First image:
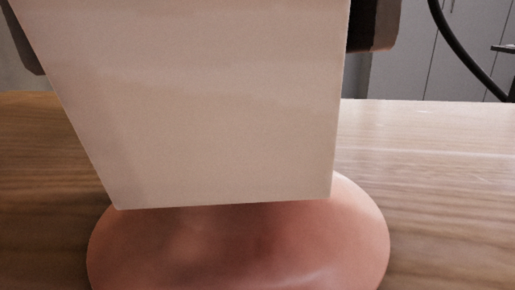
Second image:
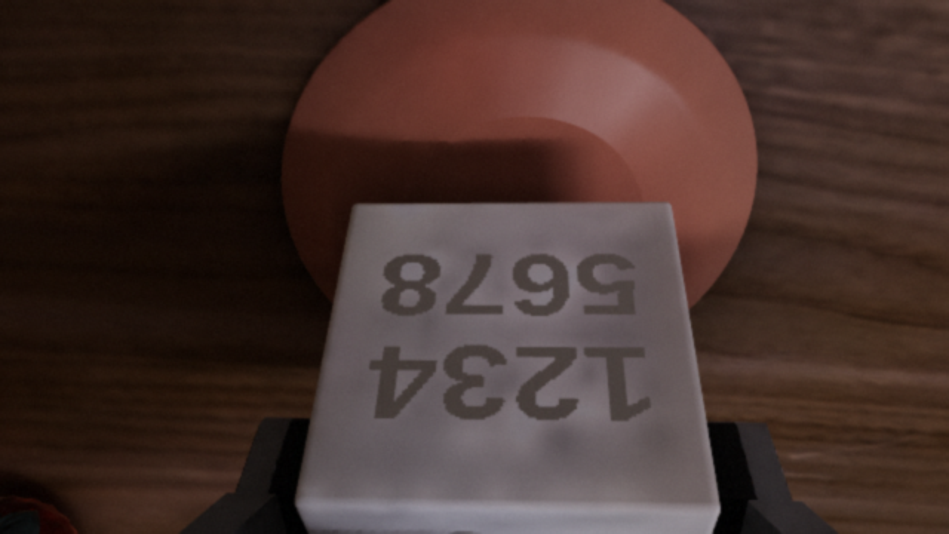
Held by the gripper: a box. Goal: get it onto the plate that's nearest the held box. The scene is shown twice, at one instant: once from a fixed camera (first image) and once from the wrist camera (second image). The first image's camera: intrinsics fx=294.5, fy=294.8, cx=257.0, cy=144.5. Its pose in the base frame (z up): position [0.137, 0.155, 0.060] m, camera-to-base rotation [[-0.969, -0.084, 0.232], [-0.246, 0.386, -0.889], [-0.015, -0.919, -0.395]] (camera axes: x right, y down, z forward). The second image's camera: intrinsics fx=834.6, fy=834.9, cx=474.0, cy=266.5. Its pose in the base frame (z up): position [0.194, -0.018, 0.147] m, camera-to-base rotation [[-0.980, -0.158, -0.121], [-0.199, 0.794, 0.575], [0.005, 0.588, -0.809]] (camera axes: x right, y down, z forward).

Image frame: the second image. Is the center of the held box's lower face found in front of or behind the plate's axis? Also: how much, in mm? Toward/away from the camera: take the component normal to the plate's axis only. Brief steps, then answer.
The second image: leading end at (512, 300), plate at (520, 229)
The first image: leading end at (229, 143), plate at (240, 187)
Let g be the gap along the axis, d the offset away from the second image's camera, and s the offset to the right in the second image
s ≈ -2.7 mm
In the second image it looks 13.1 mm out along the axis: 0.55 g + 0.83 d + 0.01 s = 13.1
In the first image it looks 13.8 mm out along the axis: 0.85 g - 0.52 d - 0.02 s = 13.8
Solving: g = 18.4 mm, d = 3.6 mm
=> Behind, 3.6 mm

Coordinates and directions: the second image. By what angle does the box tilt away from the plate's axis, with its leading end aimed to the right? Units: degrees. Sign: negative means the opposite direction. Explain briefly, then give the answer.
Leading end at (512, 300)
30 mm back along its center line: (510, 443)
If it were straight, that would be at (520, 418)
The difference has a component of 12.5 px to the left
At about 6.23 px/mm, that's 12.5 / 6.23 = 2.0 mm
Its tail end leans asin(2.0 / 30) = 4° that way, so its leading end points to the right
=> 4

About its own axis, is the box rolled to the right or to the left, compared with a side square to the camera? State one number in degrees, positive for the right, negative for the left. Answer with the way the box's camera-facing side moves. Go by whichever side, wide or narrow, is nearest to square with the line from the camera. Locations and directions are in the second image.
-1

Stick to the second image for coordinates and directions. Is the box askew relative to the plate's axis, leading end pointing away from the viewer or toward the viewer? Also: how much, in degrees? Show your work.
Leading end at (512, 300)
30 mm back along its center line: (510, 443)
If it were straight, that would be at (520, 418)
The difference has a component of 27.8 px away from the viewer
At about 4.32 px/mm, that's 27.8 / 4.32 = 6.4 mm
Its tail end leans asin(6.4 / 30) = 12° that way, so its leading end points toward the viewer
=> Toward, 12 degrees

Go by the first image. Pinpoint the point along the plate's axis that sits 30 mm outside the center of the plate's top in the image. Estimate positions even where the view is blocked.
(236, 103)

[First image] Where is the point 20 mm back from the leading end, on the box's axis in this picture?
(220, 83)

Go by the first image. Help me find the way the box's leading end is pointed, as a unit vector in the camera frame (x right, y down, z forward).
[0.07, 0.81, 0.58]

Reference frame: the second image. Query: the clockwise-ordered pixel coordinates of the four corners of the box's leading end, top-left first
(351, 201), (671, 198), (639, 380), (390, 378)

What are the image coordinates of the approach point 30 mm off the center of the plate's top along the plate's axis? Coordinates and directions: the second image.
(529, 325)

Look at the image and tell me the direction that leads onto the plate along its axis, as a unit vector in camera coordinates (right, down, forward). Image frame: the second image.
[-0.01, -0.59, 0.81]

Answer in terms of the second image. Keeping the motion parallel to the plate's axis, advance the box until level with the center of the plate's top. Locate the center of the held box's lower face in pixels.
(508, 245)

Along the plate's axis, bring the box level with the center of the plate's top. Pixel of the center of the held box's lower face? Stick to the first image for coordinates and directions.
(232, 193)

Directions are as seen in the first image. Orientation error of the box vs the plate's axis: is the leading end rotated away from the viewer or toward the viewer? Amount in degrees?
Away, 12 degrees

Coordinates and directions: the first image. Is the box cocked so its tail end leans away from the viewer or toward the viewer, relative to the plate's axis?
Toward

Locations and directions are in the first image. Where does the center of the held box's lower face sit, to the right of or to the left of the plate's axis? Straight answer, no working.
Left

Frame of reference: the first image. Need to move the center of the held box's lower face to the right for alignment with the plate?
Yes

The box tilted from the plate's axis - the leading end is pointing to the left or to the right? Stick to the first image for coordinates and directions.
Right

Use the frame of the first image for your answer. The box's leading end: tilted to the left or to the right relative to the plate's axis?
Right
